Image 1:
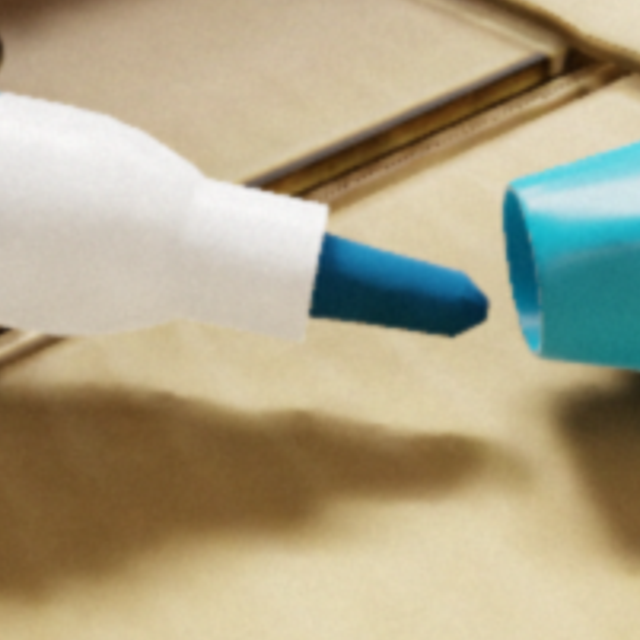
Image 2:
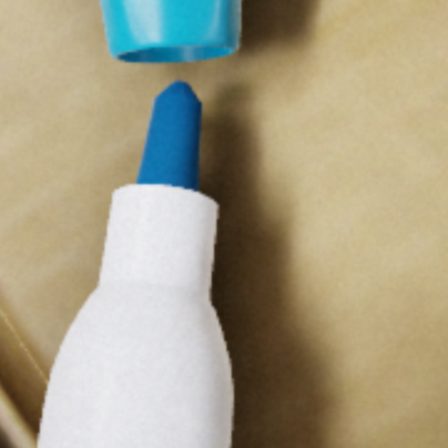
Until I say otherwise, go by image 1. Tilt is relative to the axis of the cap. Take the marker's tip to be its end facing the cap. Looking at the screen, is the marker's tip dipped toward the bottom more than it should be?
Yes
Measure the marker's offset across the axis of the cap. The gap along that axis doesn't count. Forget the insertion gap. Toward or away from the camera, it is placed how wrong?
Too far away from the camera
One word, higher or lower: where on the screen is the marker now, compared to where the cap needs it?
lower
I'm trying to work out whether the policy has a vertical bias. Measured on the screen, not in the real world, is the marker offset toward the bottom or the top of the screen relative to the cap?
Bottom
